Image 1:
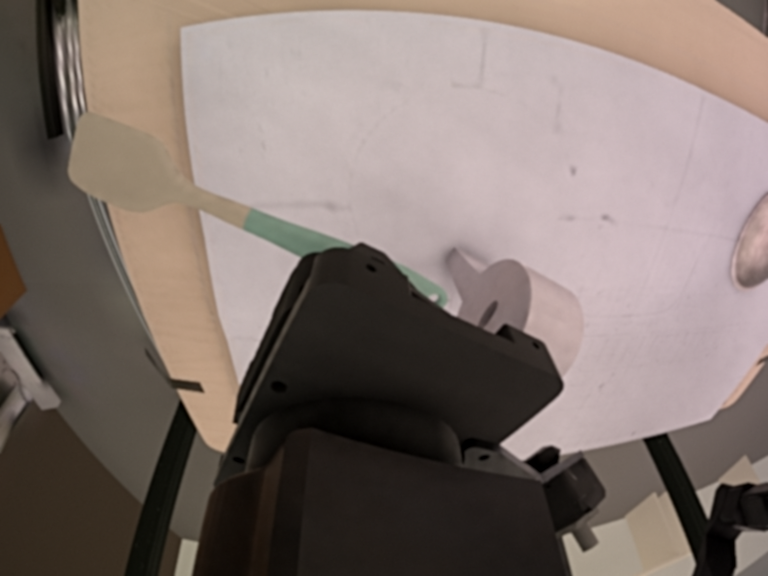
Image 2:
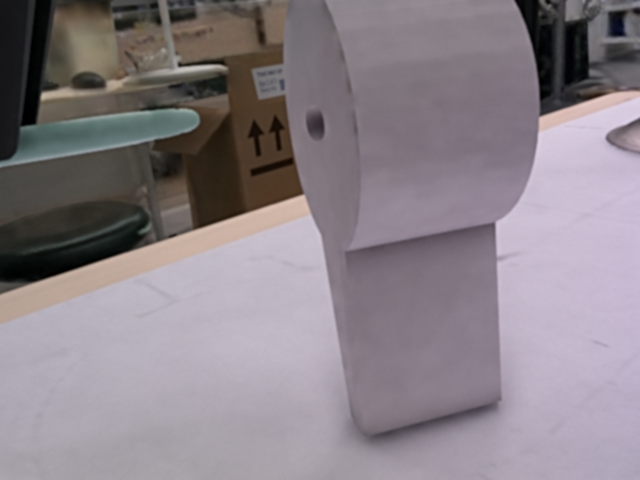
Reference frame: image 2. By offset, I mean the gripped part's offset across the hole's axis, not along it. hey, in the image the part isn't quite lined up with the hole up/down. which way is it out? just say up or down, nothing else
up

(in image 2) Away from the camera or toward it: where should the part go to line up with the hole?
Away from it
